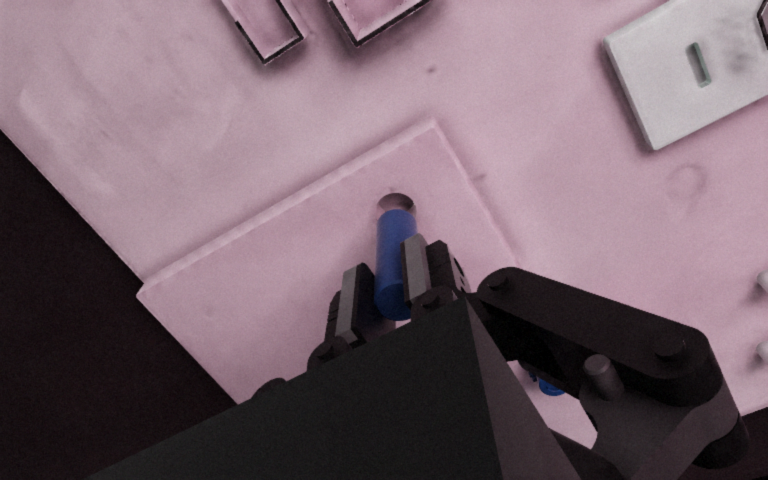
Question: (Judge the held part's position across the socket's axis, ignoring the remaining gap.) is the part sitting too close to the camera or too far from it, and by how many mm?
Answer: too close to the camera, 2 mm
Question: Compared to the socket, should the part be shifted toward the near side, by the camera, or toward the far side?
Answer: Toward the far side, 2 mm.
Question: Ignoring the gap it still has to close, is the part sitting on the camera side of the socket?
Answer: Yes
